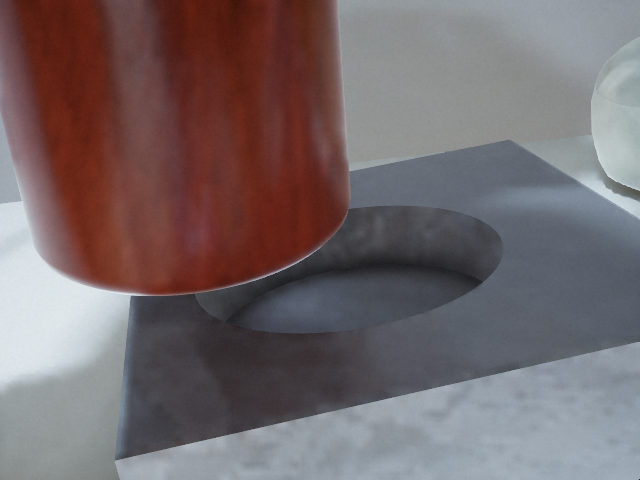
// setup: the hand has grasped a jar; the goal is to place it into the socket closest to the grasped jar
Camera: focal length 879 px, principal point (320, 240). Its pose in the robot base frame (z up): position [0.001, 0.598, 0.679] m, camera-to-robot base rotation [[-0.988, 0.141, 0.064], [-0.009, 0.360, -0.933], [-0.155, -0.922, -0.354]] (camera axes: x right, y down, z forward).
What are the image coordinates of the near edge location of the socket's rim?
(373, 326)
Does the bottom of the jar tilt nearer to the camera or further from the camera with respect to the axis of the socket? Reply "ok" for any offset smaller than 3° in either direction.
further
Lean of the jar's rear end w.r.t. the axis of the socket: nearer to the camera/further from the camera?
nearer
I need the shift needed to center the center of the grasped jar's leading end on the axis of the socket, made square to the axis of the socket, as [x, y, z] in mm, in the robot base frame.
[-33.0, -1.9, 0.0]
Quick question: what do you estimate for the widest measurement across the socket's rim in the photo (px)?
312
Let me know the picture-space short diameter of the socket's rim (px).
120
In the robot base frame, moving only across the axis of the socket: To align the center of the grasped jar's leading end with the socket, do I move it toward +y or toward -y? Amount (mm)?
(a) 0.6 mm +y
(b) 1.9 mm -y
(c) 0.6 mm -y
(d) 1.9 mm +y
b
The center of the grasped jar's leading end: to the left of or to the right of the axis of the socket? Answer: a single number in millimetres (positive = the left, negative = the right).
33.0
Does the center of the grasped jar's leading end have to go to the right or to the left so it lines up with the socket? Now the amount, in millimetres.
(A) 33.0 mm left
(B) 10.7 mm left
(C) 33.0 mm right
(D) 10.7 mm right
C
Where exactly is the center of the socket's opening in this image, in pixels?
(346, 259)
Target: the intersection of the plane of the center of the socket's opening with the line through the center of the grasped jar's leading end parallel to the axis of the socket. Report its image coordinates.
(209, 282)
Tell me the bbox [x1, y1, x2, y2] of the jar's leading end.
[43, 167, 344, 300]
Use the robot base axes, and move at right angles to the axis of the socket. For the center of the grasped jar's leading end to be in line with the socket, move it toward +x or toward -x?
-x
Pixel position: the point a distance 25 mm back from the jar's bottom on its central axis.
(180, 121)
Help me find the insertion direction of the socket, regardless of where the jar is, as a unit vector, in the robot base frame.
[0.00, 0.00, -1.00]
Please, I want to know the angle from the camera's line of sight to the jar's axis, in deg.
65
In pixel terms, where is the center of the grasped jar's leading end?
(196, 224)
